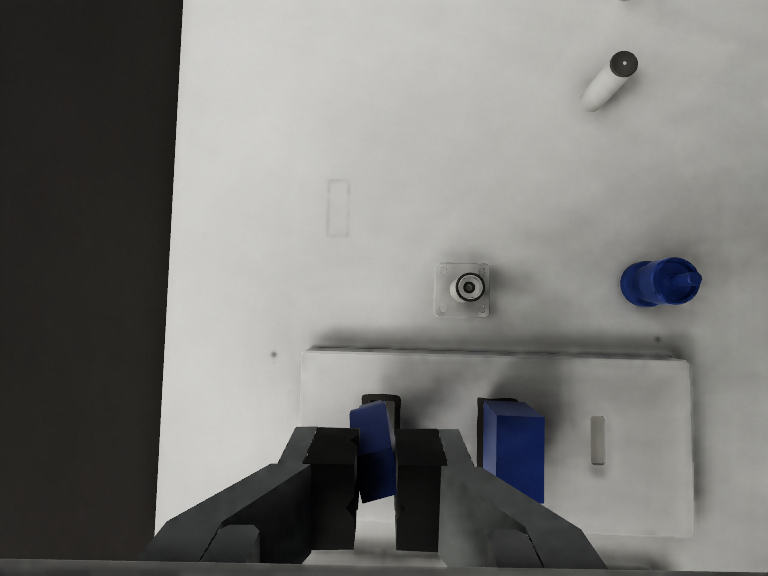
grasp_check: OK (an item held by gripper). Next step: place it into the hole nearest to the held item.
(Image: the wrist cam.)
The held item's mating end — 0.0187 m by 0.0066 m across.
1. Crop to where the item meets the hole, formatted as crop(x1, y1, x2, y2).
crop(300, 360, 470, 530)
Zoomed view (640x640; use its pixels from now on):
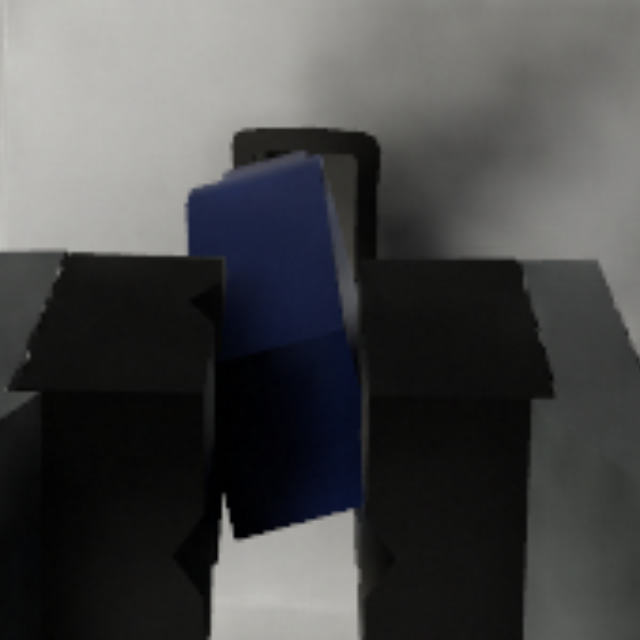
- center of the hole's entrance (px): (302, 280)
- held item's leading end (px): (295, 281)
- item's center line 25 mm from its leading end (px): (290, 419)
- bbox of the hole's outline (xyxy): [246, 150, 357, 412]
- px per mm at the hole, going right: 12.4
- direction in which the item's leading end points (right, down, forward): [0.00, 0.07, 1.00]
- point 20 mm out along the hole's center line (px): (281, 379)
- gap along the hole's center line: 6.7 mm
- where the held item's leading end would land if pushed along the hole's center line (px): (301, 253)
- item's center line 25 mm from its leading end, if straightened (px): (263, 422)
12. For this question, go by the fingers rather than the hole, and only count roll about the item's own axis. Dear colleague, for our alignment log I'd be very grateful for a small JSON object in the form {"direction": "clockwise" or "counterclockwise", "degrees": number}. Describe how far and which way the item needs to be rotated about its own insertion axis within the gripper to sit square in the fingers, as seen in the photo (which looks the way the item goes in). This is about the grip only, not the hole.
{"direction": "clockwise", "degrees": 16}
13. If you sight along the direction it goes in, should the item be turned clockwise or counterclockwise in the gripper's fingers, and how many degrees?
Clockwise, 16 degrees
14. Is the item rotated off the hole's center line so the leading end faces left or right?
left
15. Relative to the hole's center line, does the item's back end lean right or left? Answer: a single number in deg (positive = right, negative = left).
3
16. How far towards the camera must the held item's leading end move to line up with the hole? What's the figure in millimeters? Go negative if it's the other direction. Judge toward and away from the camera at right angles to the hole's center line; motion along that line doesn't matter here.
-2.0
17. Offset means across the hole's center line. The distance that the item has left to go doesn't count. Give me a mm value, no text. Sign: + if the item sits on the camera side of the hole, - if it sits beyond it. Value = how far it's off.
2.0
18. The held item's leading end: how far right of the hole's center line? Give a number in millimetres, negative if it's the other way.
-0.5
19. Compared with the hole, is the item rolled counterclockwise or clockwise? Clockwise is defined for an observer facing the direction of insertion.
counterclockwise
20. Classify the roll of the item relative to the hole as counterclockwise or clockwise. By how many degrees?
counterclockwise, 16°
